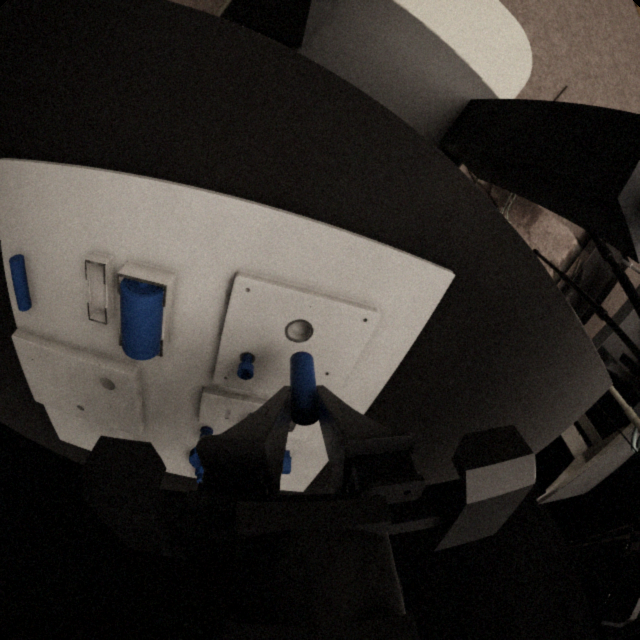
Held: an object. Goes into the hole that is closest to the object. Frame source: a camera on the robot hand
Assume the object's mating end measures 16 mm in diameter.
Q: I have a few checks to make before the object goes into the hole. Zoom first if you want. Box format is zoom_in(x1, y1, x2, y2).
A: zoom_in(210, 320, 360, 470)
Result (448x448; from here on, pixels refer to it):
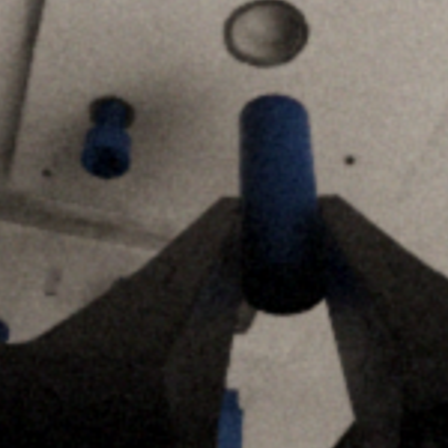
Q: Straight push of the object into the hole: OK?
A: Yes. It's lined up and straight, so guide it straight in.
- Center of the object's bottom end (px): (273, 119)
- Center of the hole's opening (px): (265, 33)
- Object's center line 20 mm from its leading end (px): (277, 182)
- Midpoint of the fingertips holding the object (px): (285, 209)
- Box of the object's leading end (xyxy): [238, 92, 309, 145]
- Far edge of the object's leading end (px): (276, 145)
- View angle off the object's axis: 41.0°
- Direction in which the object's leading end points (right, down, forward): [-0.08, -0.55, 0.83]
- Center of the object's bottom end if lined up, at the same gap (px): (273, 120)
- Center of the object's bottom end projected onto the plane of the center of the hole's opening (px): (266, 32)
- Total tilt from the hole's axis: 2.2°
